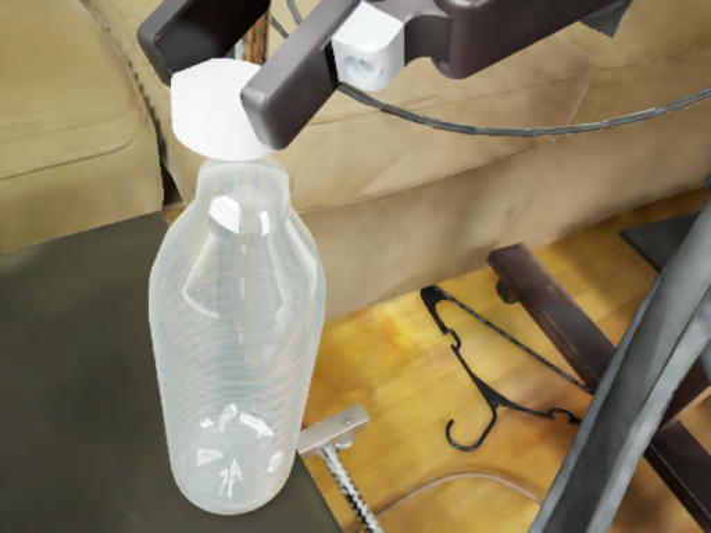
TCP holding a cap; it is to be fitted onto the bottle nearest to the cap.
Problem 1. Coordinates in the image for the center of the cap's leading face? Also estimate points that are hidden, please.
x=230, y=127

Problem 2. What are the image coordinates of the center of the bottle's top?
x=244, y=177

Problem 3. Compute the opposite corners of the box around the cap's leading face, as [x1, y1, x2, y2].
[172, 98, 284, 160]

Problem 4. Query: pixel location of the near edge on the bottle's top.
x=243, y=208

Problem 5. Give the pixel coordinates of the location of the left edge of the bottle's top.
x=197, y=174

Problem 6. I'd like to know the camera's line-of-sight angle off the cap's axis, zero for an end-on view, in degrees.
57°

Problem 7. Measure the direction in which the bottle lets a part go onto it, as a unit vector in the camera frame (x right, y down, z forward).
[-0.17, 0.66, 0.73]

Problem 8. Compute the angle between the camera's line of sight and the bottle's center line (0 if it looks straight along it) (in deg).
50°

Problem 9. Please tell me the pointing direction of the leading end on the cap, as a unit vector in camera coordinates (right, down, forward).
[-0.20, 0.69, 0.69]

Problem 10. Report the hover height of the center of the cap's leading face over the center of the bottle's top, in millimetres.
13.0 mm

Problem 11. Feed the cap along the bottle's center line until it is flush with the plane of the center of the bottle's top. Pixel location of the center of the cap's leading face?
x=229, y=165

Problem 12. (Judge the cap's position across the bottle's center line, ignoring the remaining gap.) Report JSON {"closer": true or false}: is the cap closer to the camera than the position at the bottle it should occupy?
{"closer": false}

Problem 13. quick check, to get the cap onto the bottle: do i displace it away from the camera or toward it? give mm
toward the camera, 4.6 mm

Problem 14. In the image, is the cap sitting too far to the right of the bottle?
No

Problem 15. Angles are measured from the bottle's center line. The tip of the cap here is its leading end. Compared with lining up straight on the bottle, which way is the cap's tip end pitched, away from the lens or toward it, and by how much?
Toward the lens, 2°

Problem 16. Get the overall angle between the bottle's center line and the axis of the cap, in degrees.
3°
